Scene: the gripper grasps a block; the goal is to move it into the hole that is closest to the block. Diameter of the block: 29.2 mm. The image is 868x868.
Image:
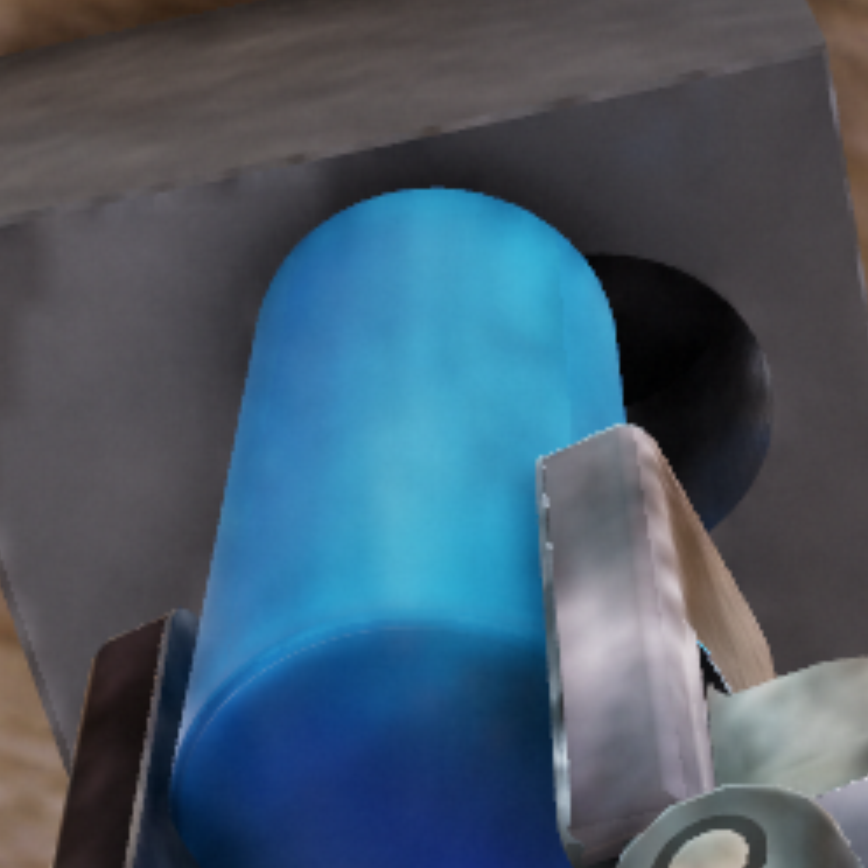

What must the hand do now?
Move the block 12.6 mm right and 8.4 mm away from the camera. Then slide it straight in.
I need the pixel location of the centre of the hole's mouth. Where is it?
(594, 417)
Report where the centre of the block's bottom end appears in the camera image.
(435, 349)
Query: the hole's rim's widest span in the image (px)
360
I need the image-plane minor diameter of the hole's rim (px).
315
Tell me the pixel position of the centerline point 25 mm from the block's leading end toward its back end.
(429, 512)
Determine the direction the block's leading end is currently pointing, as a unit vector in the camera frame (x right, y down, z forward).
[0.01, -0.44, 0.90]
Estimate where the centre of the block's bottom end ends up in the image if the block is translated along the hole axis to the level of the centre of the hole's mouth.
(435, 338)
